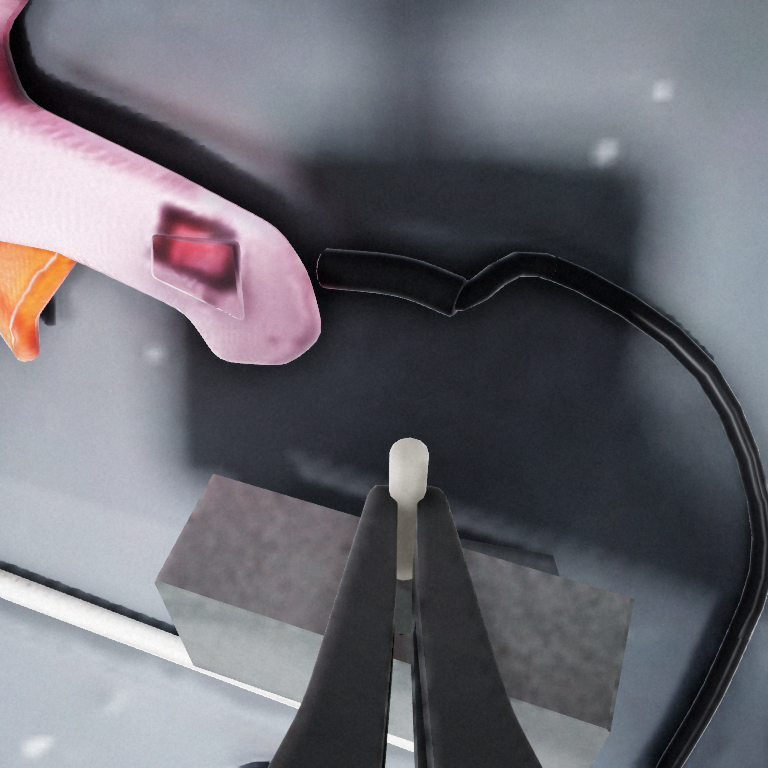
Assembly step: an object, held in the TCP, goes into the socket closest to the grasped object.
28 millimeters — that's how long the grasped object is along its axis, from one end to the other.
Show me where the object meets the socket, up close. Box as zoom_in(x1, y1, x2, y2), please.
zoom_in(310, 400, 580, 670)
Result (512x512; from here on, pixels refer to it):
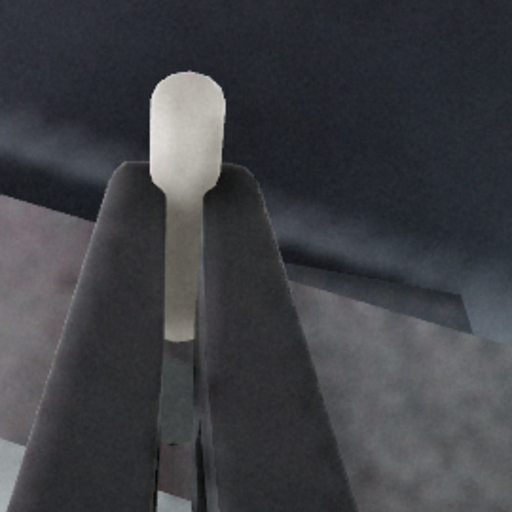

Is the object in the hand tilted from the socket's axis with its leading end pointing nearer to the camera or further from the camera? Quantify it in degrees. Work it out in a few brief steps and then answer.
If it were straight, the object would be seen about 27° from end-on
It's seen about 28° from end-on
Its back end leans 28 - 27 = 1° further from the camera, so its leading end points nearer to the camera
Answer: nearer, 1 deg

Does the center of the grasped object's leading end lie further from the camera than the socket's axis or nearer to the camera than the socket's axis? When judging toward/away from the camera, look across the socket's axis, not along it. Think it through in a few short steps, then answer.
Leading end at (177, 317), socket at (173, 401)
Gap along the axis ≈ 11.3 mm
Pushed straight in, it lands at (176, 382)
Its miss has a component of 18.9 px further from the camera
Scale that way ≈ 11.85 px/mm
Offset = 18.9 / 11.85 = 1.6 mm
Answer: further
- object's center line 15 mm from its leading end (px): (183, 209)
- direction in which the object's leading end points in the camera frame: [-0.01, 0.64, 0.77]
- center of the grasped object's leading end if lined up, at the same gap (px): (174, 336)
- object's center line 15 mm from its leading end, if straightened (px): (179, 214)
